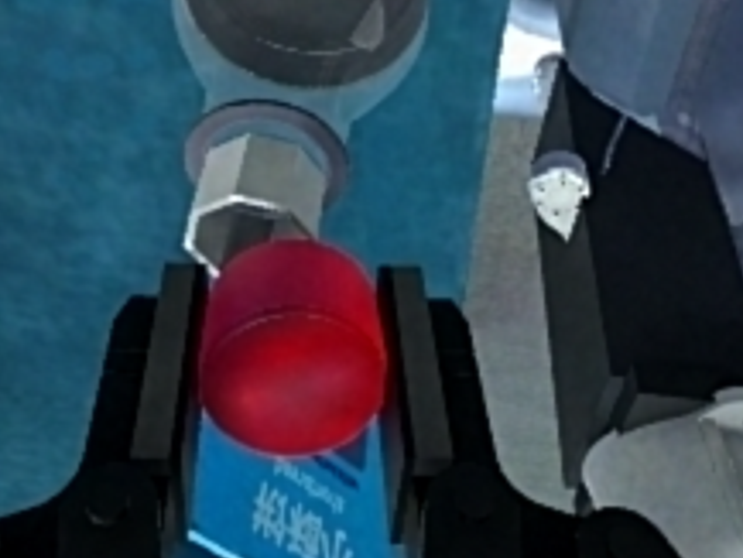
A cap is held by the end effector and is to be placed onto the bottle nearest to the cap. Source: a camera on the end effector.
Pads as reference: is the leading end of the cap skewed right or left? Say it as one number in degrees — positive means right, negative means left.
-1
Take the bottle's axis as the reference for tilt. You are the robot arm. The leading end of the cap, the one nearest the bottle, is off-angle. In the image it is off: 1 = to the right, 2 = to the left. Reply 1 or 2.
2
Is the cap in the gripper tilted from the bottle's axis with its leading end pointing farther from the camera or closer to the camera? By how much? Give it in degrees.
Farther, 19°
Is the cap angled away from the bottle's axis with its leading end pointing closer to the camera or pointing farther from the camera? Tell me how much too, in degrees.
Farther, 19°
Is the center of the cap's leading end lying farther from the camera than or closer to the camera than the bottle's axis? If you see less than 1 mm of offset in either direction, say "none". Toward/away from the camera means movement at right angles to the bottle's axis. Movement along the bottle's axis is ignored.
Farther
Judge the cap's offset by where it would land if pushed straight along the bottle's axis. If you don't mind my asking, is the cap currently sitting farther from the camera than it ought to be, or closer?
farther
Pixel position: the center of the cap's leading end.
(291, 314)
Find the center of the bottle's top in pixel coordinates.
(249, 243)
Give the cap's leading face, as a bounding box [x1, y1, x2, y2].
[204, 239, 376, 384]
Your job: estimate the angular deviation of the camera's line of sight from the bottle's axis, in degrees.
49°
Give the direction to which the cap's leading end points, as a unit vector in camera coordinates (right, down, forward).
[-0.07, -0.36, 0.93]
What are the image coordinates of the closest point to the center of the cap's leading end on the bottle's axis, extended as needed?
(239, 292)
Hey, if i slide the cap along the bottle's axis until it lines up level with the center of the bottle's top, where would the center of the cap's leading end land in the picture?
(299, 264)
